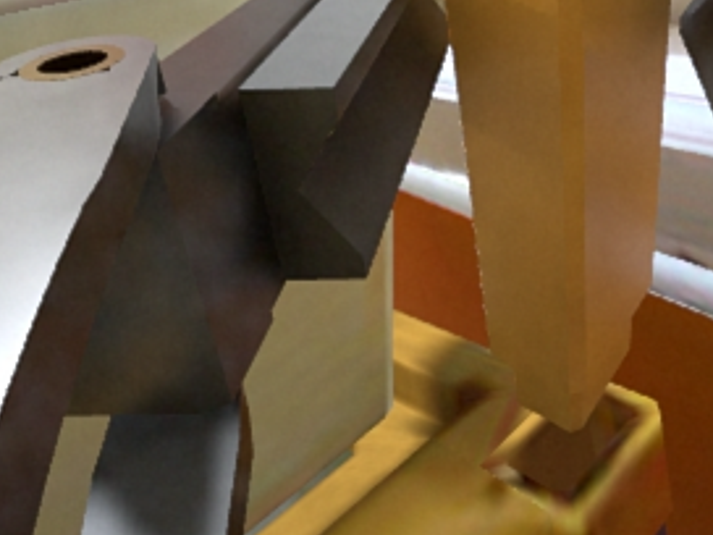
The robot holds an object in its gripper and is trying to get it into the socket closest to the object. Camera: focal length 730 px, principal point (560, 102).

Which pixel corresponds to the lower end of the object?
(574, 370)
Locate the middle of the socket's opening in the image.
(570, 435)
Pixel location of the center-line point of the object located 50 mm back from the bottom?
(570, 200)
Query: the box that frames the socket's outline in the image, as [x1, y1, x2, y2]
[499, 385, 638, 496]
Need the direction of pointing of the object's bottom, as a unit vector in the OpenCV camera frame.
[0.03, 0.82, 0.57]
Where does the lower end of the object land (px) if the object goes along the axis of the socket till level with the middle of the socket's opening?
(582, 415)
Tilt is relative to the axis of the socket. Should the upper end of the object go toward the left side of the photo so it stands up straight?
Yes
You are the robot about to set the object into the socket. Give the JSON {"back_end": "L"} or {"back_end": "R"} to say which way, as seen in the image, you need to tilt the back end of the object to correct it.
{"back_end": "L"}
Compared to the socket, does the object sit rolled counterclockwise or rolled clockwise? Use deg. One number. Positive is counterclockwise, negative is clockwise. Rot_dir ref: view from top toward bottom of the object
+7.1
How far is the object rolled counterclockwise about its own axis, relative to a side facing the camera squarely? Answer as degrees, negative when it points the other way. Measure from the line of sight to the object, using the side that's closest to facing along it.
-30.7
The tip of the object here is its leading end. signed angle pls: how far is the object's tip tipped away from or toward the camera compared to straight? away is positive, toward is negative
+18.0°
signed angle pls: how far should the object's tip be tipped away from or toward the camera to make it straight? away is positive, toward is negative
-18.0°
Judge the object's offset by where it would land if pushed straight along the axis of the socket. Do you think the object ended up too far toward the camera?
No
